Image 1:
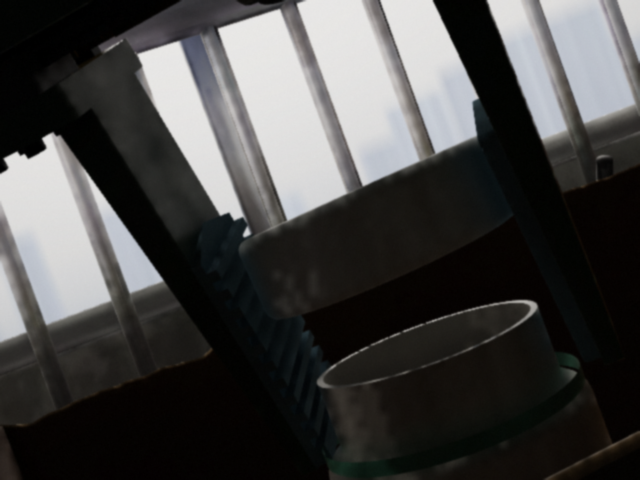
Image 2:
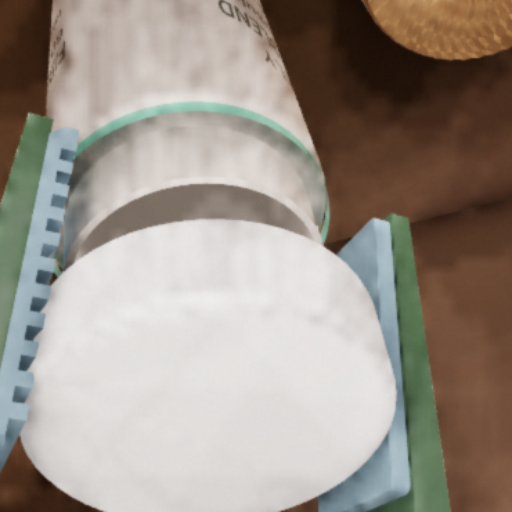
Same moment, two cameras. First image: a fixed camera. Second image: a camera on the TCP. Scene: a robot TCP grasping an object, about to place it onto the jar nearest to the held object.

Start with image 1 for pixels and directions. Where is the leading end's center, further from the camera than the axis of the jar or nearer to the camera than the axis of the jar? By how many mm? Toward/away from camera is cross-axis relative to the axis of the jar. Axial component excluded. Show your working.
Image 1: leading end at (393, 265), jar at (425, 342)
Image 2: leading end at (206, 344), jar at (197, 282)
Let g be the gap along the axis, d the offset away from image 1's camera, and s the offset to the right in image 1
s ≈ -0.6 mm
In image 1 it looks 15.4 mm out along the axis: 0.98 g + 0.17 d = 15.4
In image 2 it looks 9.4 mm out along the axis: 0.7 g - 0.69 d + 0.16 s = 9.4
Solving: g = 15.4 mm, d = 1.9 mm
Final answer: Further, 1.9 mm
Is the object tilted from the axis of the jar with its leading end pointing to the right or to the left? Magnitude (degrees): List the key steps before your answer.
Leading end at (393, 265)
10 mm back along its center line: (371, 216)
If it were straight, that would be at (374, 215)
The difference has a component of 3.6 px to the left
At about 5.37 px/mm, that's 3.6 / 5.37 = 0.7 mm
Its tail end leans asin(0.7 / 10) = 4° that way, so its leading end points to the right
Final answer: Right, 4 degrees
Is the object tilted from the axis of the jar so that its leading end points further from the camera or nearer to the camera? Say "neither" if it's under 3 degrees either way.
neither
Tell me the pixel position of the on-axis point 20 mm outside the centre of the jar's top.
(387, 241)
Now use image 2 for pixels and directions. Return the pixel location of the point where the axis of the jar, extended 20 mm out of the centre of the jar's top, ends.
(212, 377)
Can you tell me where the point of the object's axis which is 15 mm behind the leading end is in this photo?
(212, 429)
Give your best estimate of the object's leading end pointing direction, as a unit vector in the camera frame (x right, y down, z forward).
[-0.11, -0.68, 0.73]
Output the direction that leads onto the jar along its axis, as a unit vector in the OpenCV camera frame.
[-0.17, -0.68, 0.72]
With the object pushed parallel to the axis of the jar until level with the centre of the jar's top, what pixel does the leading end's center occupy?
(195, 273)
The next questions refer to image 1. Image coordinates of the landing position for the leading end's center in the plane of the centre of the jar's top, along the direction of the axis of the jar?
(421, 341)
